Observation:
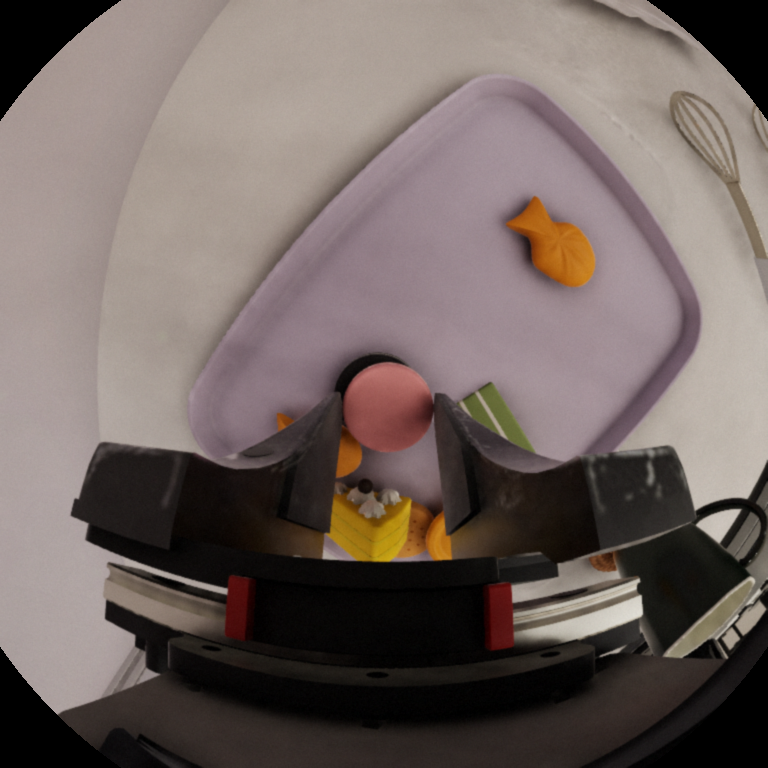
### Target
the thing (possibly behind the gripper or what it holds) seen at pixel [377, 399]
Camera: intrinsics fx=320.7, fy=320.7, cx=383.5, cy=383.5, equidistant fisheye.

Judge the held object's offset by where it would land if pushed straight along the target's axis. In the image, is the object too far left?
No
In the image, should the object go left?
Yes
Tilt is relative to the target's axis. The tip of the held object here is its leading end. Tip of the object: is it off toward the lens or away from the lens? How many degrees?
Away from the lens, 4°
